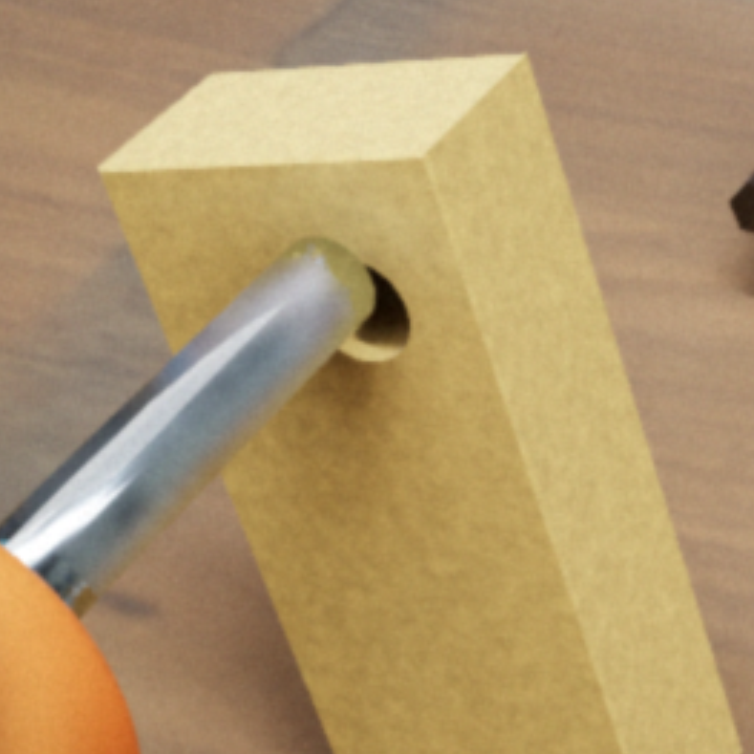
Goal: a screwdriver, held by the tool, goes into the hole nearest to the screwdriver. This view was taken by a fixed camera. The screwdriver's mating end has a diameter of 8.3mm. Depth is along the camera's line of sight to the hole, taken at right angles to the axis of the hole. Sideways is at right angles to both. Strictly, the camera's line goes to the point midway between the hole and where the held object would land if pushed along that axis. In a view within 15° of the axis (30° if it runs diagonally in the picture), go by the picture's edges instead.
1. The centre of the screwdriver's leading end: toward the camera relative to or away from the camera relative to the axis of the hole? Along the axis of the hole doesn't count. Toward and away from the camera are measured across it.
Toward

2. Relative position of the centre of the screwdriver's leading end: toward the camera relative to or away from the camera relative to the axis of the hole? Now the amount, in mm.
Toward, 2.5 mm

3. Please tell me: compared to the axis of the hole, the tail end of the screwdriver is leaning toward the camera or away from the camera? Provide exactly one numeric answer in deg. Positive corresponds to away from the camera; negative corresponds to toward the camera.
0.9

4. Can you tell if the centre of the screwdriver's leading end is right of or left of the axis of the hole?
Left

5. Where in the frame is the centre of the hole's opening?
(356, 310)

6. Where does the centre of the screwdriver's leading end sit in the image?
(330, 280)

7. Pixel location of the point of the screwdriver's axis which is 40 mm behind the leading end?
(27, 585)

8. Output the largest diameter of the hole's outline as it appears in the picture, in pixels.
122 px

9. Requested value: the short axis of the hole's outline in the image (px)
85 px

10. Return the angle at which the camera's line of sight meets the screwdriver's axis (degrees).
46.0°

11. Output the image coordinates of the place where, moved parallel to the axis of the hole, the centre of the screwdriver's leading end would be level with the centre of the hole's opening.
(343, 267)
